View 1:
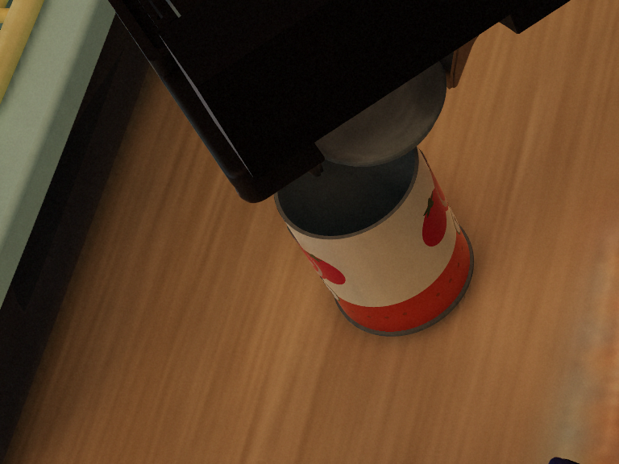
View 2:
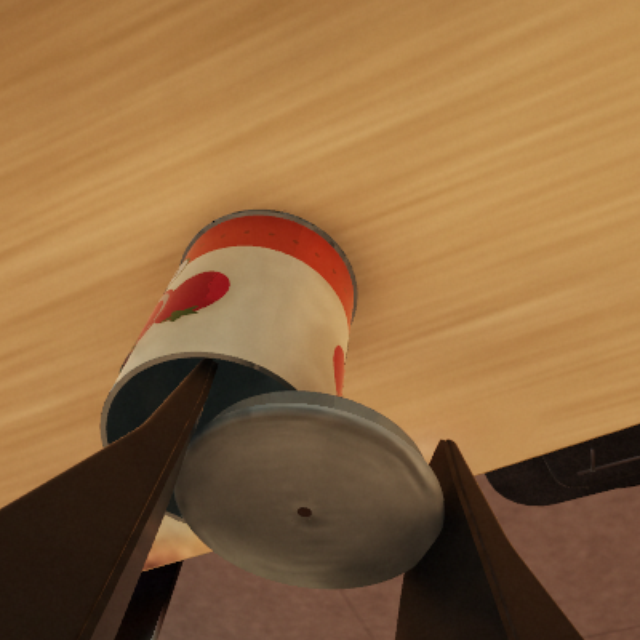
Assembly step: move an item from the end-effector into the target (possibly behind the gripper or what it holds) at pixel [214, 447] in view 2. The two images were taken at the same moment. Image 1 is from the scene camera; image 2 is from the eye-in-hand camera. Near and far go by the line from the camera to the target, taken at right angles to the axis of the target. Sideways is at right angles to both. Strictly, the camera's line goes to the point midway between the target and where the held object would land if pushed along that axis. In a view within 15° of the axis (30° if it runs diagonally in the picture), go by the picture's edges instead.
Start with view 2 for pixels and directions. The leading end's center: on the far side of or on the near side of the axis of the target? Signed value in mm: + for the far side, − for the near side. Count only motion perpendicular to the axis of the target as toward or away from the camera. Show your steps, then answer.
View 2: leading end at x=312, y=474, target at x=214, y=447
View 1: leading end at x=372, y=105, target at x=345, y=174
Let g be the gap along the axis, d the offset away from view 2's camera, and s the offset to the right in view 2
s ≈ 18.5 mm
In view 2 it looks -0.6 mm out along the axis: 0.72 g + 0.7 d - 0.06 s = -0.6
In view 1 it looks 13.2 mm out along the axis: 0.64 g - 0.76 d + 0.15 s = 13.2
Solving: g = 7.7 mm, d = -7.2 mm
=> -7.2
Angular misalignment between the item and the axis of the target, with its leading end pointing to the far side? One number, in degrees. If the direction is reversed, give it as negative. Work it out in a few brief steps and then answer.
If it were straight, the item would be seen about 46° from end-on
It's seen about 52° from end-on
Its rear end leans 52 - 46 = 6° to the far side, so its leading end points to the near side
=> -6
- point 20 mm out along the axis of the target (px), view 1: x=322, y=134
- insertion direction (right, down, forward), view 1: [0.34, 0.52, 0.78]
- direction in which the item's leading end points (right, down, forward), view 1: [0.28, 0.46, 0.84]
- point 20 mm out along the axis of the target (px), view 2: x=184, y=534
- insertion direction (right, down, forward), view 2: [0.10, -0.44, 0.89]
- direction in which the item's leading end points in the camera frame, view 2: [0.12, -0.52, 0.84]
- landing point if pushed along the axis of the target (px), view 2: x=317, y=443
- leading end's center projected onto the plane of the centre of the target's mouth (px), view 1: x=380, y=120
